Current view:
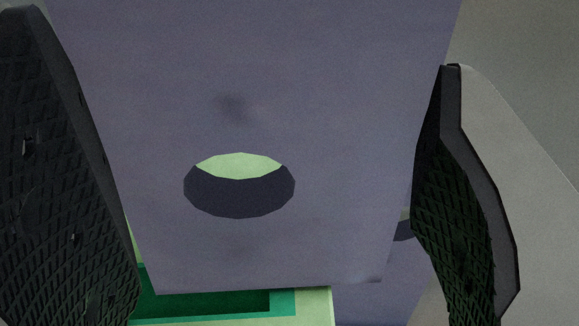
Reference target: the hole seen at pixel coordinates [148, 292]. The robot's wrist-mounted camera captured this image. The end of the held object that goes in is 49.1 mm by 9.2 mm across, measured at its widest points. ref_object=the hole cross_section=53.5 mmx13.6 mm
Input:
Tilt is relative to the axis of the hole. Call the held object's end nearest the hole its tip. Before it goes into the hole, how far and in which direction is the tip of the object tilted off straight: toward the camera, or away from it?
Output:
7.6° away from the camera
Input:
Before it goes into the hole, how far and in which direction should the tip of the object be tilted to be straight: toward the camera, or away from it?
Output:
7.6° toward the camera
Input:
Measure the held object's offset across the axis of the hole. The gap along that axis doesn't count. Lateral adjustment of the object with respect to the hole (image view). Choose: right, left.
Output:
Left
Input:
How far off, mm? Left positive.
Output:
-26.4 mm
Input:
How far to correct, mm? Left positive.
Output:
26.4 mm
